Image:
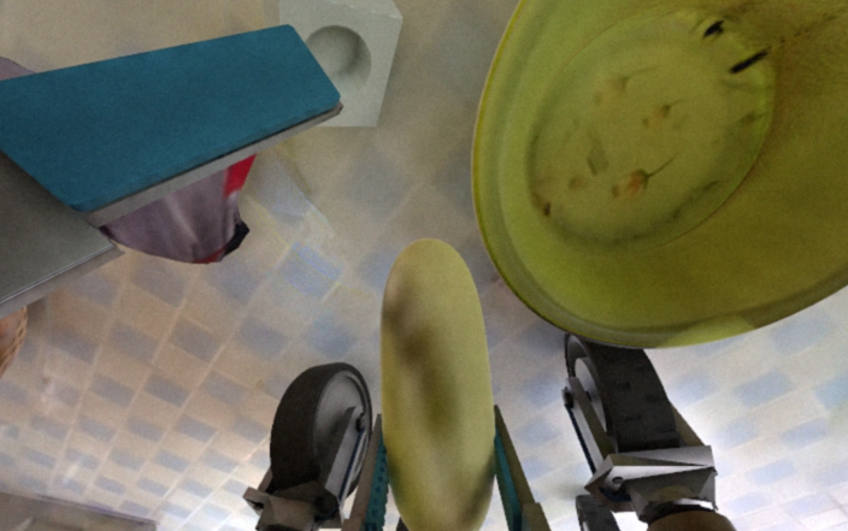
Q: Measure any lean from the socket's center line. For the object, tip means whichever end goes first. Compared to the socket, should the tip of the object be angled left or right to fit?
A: Left.
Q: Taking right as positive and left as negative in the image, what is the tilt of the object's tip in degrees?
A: 22.1°
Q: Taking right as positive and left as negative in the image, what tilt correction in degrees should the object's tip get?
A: -22.1°
